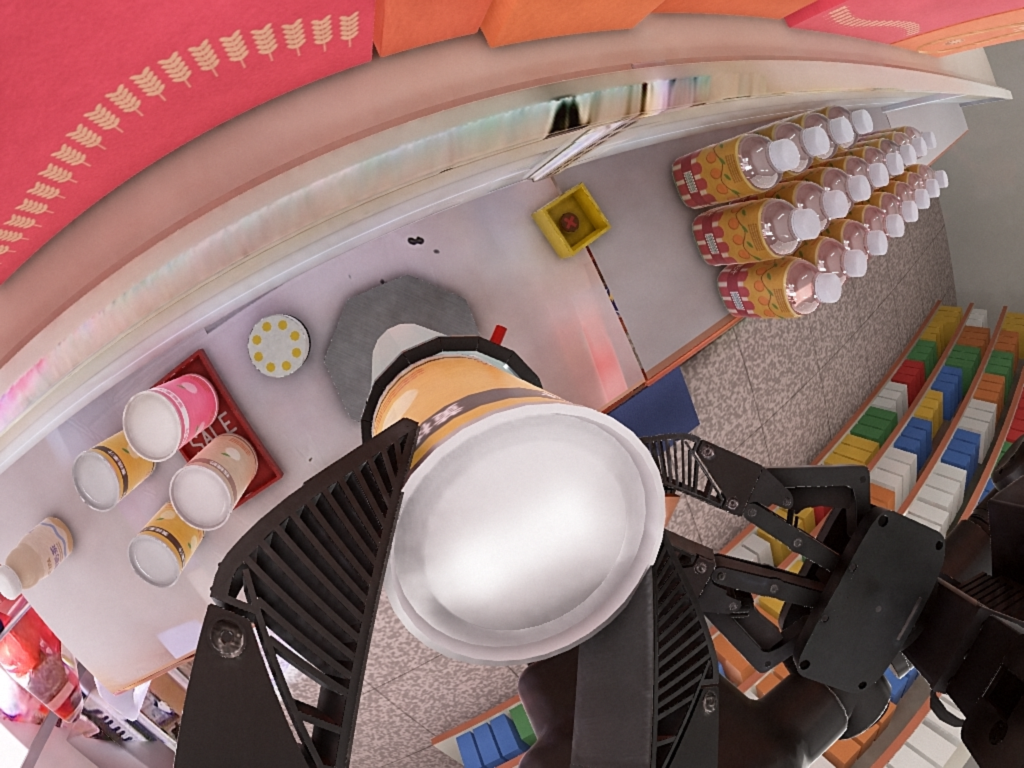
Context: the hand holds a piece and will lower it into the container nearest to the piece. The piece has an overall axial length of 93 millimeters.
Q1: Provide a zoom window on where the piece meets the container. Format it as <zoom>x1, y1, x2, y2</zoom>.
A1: <zoom>280, 230, 670, 620</zoom>
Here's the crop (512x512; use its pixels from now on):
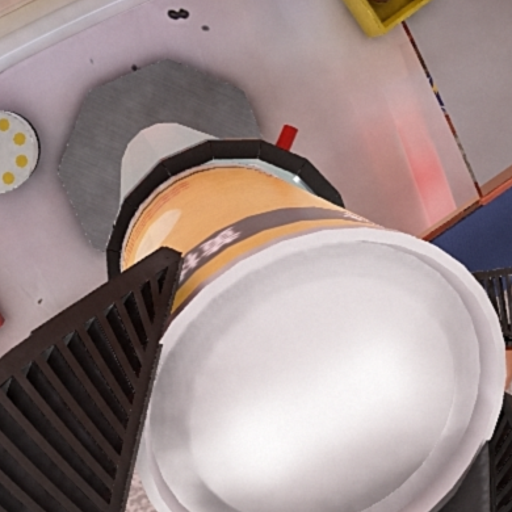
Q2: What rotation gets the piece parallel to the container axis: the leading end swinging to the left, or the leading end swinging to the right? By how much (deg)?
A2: Right, 0.7°
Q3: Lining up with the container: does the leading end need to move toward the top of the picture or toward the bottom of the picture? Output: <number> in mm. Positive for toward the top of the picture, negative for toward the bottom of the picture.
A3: -2.0
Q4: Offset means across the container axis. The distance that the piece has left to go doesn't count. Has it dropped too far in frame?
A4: No
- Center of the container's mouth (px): (236, 268)
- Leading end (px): (224, 265)
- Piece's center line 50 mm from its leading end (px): (267, 326)
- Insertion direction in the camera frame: [-0.30, -0.16, 0.94]
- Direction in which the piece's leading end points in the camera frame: [-0.31, -0.16, 0.94]
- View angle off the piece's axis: 18.7°
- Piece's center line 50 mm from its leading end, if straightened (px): (264, 326)
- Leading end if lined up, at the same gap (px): (239, 271)
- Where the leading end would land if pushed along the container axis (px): (222, 262)
